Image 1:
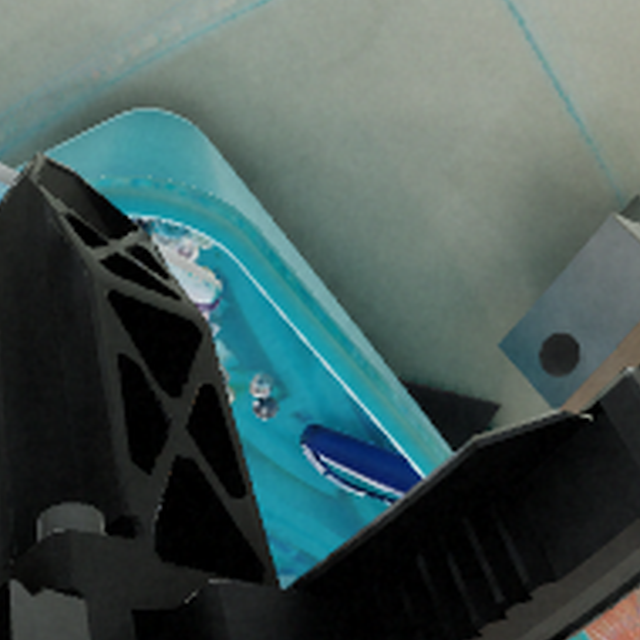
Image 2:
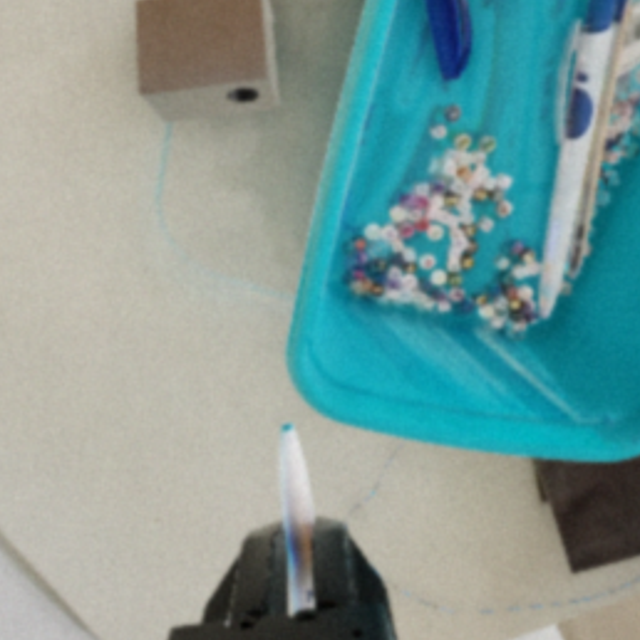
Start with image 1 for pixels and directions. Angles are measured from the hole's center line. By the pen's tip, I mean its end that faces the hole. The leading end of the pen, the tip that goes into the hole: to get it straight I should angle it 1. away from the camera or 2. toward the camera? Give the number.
1
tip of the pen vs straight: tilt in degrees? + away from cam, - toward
-11°
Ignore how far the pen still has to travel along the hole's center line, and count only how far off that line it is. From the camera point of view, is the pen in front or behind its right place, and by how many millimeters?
Behind, 8 mm
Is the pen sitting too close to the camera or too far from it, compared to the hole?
Too far
